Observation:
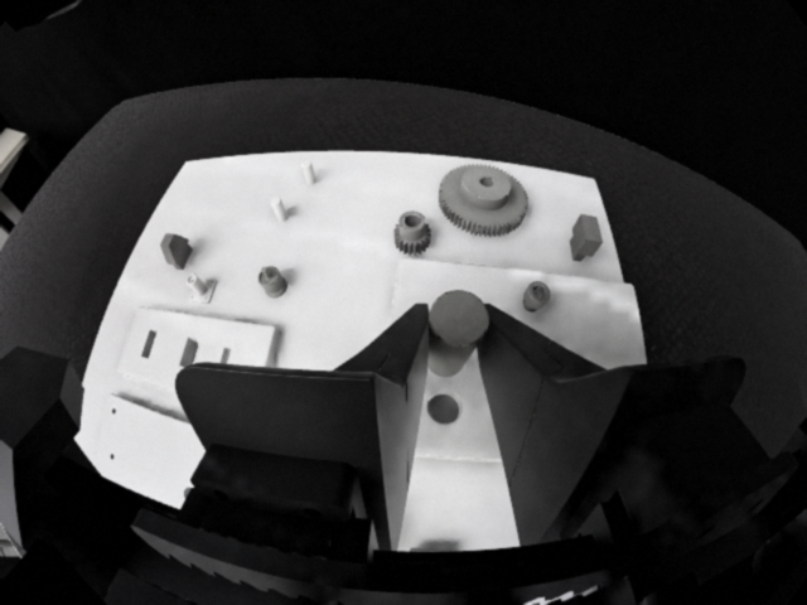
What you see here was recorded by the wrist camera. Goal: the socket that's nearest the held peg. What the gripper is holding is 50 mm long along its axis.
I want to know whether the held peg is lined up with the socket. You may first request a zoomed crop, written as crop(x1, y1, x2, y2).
crop(320, 260, 540, 480)
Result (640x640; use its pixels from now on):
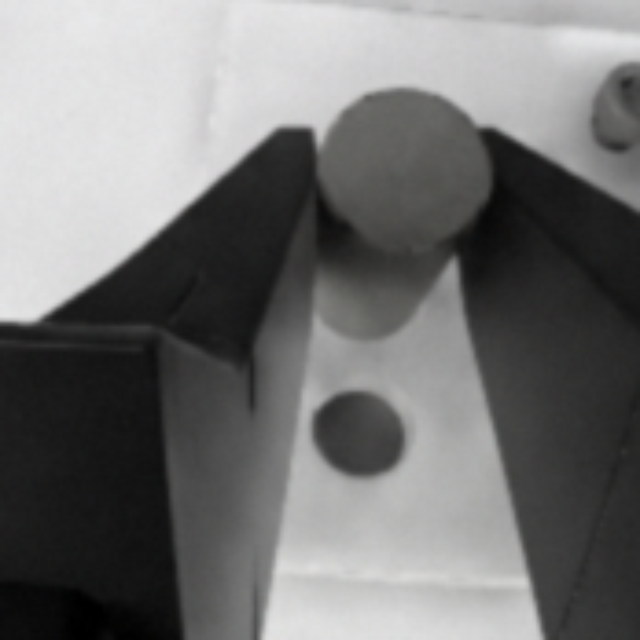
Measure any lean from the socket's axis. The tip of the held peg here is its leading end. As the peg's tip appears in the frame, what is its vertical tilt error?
Tip tilted up
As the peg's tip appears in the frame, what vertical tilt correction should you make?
Tip tilted down
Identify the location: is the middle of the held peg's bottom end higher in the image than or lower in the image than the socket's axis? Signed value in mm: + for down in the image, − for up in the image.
-15
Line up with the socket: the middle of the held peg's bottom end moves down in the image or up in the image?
down
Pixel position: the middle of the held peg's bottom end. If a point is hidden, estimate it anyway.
(365, 284)
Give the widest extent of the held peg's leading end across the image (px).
116 px
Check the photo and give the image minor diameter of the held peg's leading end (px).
112 px
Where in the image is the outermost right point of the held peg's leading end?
(422, 283)
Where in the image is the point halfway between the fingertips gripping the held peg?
(372, 172)
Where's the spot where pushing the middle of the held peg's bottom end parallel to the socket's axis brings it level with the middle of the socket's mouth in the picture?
(348, 335)
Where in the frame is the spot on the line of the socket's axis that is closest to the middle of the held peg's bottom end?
(385, 392)
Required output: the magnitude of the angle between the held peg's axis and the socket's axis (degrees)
4.7°
